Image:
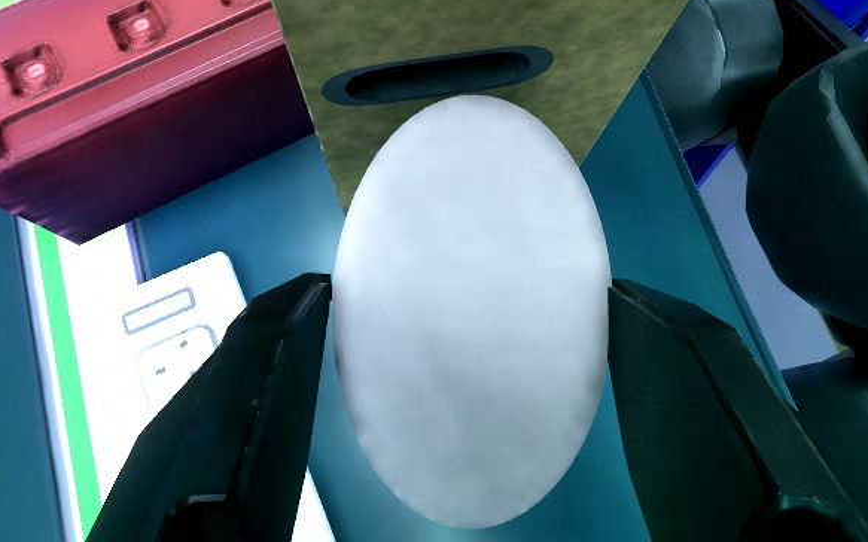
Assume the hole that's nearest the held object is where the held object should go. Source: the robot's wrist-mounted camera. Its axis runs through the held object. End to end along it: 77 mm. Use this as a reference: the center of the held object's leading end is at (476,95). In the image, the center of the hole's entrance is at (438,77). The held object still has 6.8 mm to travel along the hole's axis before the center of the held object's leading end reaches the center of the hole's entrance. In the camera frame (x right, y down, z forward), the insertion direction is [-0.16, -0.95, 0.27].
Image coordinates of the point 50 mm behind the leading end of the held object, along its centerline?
(471,364)
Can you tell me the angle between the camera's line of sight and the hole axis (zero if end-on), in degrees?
58.8°
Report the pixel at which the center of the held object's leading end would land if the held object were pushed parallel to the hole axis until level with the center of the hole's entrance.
(470,65)
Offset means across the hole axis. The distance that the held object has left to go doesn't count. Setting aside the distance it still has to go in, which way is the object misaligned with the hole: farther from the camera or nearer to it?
Nearer
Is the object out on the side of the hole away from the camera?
No
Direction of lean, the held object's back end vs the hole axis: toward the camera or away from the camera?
away
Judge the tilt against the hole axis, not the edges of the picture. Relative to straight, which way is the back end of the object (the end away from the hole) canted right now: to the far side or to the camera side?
Far side
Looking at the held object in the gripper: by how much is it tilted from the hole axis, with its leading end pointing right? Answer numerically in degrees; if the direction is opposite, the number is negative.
+11.7
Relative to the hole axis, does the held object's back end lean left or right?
left
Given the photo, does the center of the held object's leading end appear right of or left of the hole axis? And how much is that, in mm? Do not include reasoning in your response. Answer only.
right, 6.4 mm
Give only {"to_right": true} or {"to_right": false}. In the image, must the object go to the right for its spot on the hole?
{"to_right": false}
